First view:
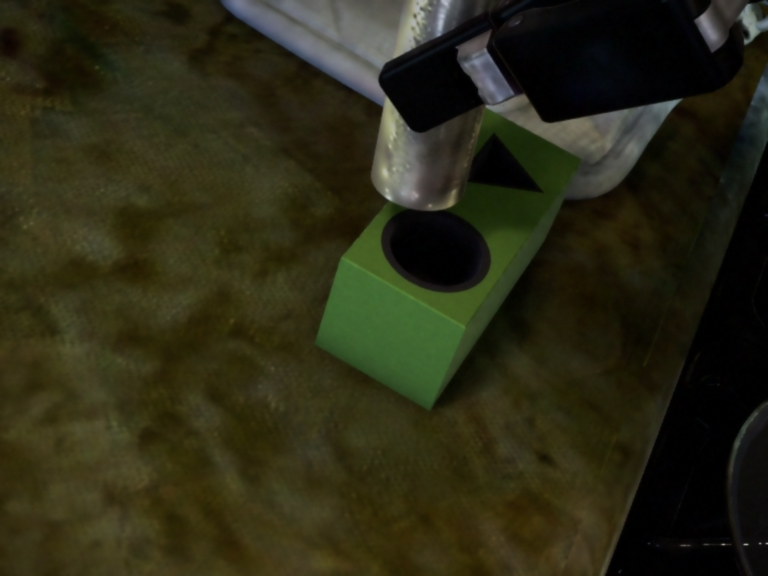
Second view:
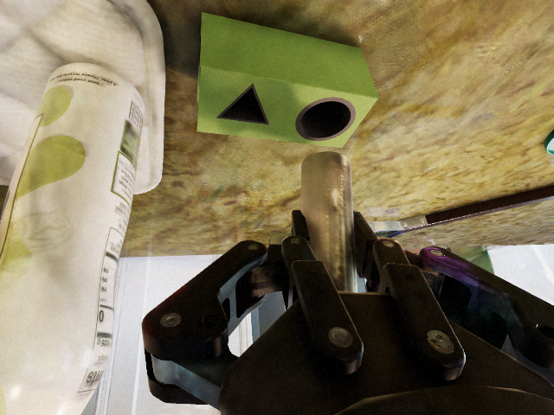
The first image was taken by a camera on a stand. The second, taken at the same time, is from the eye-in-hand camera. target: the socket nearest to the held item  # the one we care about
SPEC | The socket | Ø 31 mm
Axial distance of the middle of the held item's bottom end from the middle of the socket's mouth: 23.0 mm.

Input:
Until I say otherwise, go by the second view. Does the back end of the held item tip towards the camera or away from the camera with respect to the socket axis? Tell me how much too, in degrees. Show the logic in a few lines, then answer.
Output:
Leading end at (325, 164)
50 mm back along its center line: (327, 243)
If it were straight, that would be at (341, 240)
The difference has a component of 1.6 px away from the camera
At about 0.61 px/mm, that's 1.6 / 0.61 = 2.6 mm
Its back end leans asin(2.6 / 50) = 3° that way, so its leading end points towards the camera
Answer: 3° away
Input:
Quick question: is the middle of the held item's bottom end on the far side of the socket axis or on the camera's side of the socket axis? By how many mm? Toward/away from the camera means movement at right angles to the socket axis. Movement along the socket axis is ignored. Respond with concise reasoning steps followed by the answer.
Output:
The second view: leading end at (325, 164), socket at (325, 121)
The first view: leading end at (417, 183), socket at (436, 248)
Let g be the gap along the axis, d the offset away from the second view's camera, and s the offset to the right in the second view
s ≈ -5.5 mm
In the second view it looks 24.8 mm out along the axis: 0.75 g + 0.66 d + 0.01 s = 24.8
In the first view it looks -12.7 mm across the axis (right is positive): -0.94 d + 0.35 s = -12.7
Solving: g = 23.1 mm, d = 11.5 mm
Answer: 11.5 mm to the far side
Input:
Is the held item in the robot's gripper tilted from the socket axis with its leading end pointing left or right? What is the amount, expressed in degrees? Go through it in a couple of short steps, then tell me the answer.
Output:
Leading end at (325, 164)
50 mm back along its center line: (327, 243)
If it were straight, that would be at (341, 240)
The difference has a component of 15.2 px left
At about 1.86 px/mm, that's 15.2 / 1.86 = 8.2 mm
Its back end leans asin(8.2 / 50) = 9° that way, so its leading end points right
Answer: 9° right
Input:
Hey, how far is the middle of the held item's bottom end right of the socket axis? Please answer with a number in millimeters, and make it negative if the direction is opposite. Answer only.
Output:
-5.5
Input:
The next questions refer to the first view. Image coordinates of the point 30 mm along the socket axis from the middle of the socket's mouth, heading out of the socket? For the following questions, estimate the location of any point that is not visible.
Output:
(461, 184)
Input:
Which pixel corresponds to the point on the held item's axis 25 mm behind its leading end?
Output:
(432, 115)
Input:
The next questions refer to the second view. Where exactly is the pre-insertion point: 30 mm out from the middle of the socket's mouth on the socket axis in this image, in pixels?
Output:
(334, 160)
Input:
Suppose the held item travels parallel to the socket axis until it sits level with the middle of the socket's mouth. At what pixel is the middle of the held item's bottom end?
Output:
(319, 135)
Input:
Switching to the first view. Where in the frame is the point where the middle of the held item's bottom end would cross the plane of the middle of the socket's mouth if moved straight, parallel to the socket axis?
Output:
(400, 232)
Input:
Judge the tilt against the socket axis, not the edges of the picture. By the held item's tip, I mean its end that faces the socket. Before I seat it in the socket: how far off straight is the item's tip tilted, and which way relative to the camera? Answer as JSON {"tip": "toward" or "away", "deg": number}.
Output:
{"tip": "toward", "deg": 8}
